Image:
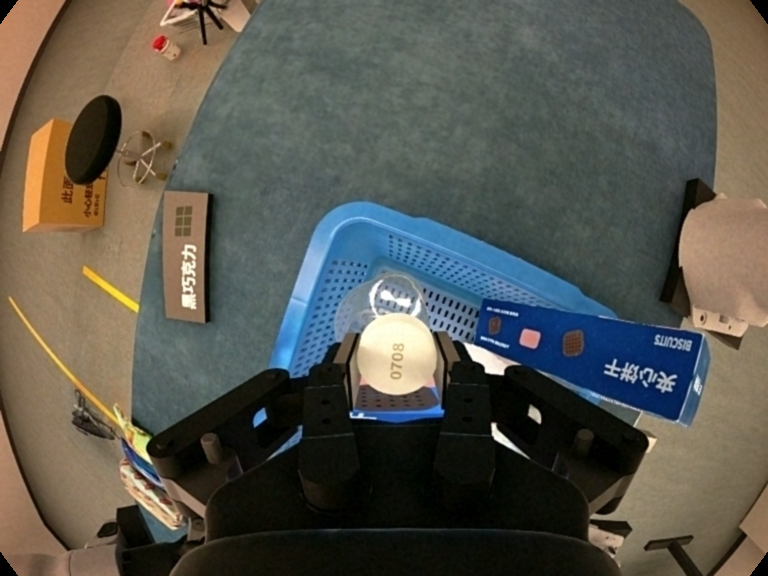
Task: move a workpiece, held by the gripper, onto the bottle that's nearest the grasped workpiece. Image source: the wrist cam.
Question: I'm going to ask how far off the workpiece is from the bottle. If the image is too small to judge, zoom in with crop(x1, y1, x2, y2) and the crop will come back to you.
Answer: crop(340, 280, 500, 440)
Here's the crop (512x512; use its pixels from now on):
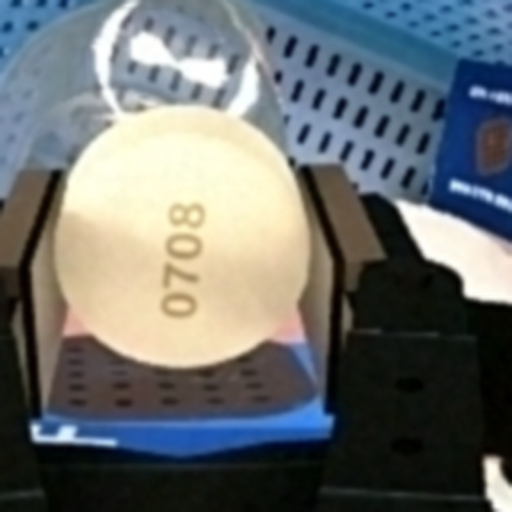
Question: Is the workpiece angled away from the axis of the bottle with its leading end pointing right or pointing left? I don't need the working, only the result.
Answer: left
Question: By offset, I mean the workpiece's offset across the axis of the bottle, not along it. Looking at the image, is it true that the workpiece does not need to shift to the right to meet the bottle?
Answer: Yes
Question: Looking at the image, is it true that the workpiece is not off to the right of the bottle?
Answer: No
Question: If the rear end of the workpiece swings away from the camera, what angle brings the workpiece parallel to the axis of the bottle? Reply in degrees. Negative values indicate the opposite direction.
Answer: -6
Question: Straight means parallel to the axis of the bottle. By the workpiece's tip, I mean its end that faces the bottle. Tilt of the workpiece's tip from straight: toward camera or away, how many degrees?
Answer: Toward, 6°
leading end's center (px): (181, 213)
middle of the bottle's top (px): (109, 202)
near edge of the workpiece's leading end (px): (224, 109)
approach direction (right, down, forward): [0.11, -0.10, 0.99]
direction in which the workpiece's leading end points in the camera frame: [0.03, -0.23, 0.97]
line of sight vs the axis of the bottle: 17 deg
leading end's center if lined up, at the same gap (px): (104, 211)
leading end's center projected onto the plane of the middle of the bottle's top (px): (184, 204)
